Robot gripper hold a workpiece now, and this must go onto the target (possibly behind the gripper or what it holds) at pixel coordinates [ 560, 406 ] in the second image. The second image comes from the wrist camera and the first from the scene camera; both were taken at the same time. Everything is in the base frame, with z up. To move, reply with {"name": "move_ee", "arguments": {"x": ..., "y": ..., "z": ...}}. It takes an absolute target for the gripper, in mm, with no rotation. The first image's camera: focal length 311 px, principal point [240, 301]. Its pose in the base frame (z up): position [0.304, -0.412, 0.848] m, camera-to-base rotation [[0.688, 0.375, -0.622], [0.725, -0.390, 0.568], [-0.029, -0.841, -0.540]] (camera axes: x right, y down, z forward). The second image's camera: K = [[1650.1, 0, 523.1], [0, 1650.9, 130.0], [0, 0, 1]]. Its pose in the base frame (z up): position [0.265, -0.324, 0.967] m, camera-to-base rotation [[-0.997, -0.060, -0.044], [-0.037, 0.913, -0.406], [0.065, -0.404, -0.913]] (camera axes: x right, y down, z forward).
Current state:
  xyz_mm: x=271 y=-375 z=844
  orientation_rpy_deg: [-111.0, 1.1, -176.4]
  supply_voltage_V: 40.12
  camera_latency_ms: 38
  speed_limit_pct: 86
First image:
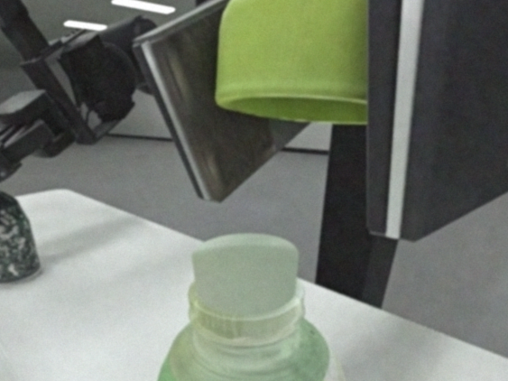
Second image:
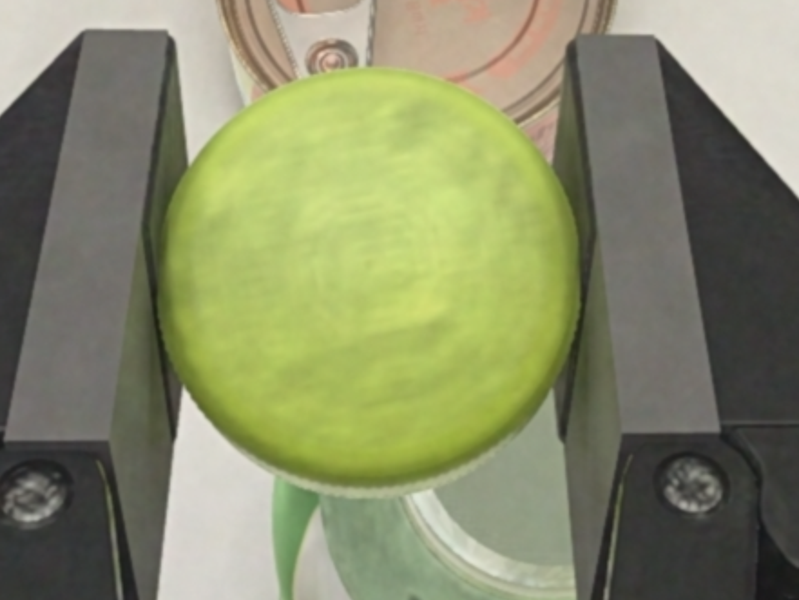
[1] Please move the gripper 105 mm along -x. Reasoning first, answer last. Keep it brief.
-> Now at x=271 y=-375 z=844
Move by x=-105 y=0 z=0
x: 271 - 105 = 166
y: -375 + 0 = -375
z: 844 + 0 = 844
Answer: {"name": "move_ee", "arguments": {"x": 166, "y": -375, "z": 844}}
